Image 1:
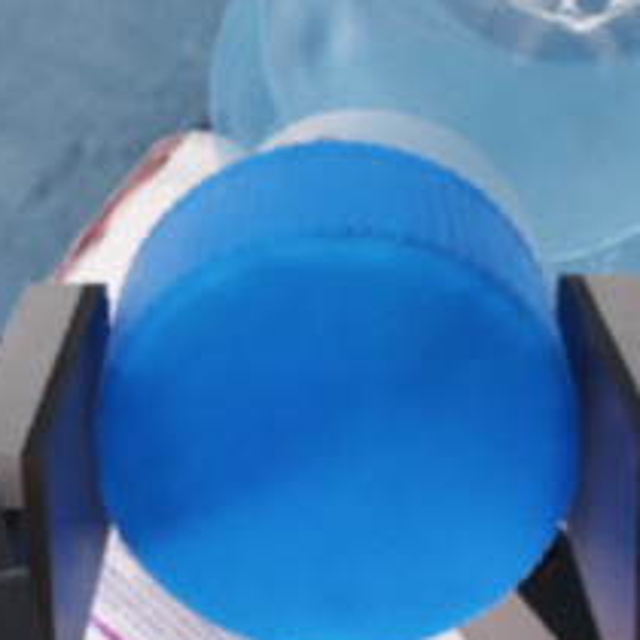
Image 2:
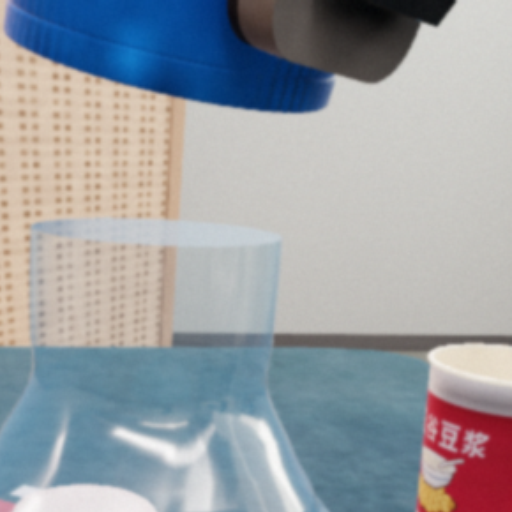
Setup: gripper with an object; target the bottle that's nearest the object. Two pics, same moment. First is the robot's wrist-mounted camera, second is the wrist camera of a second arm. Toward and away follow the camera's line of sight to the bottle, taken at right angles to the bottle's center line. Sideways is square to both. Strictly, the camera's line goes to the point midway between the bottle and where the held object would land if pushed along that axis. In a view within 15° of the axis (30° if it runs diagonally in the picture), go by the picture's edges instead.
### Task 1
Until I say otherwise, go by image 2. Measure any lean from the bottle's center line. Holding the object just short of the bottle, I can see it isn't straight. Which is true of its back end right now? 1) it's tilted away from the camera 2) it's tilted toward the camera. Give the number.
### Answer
2
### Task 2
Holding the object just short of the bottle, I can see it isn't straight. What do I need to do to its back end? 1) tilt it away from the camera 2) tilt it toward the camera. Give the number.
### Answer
1
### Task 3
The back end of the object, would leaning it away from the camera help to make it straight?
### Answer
Yes
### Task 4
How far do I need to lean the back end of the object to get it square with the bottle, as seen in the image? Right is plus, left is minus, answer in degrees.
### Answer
-9.2°
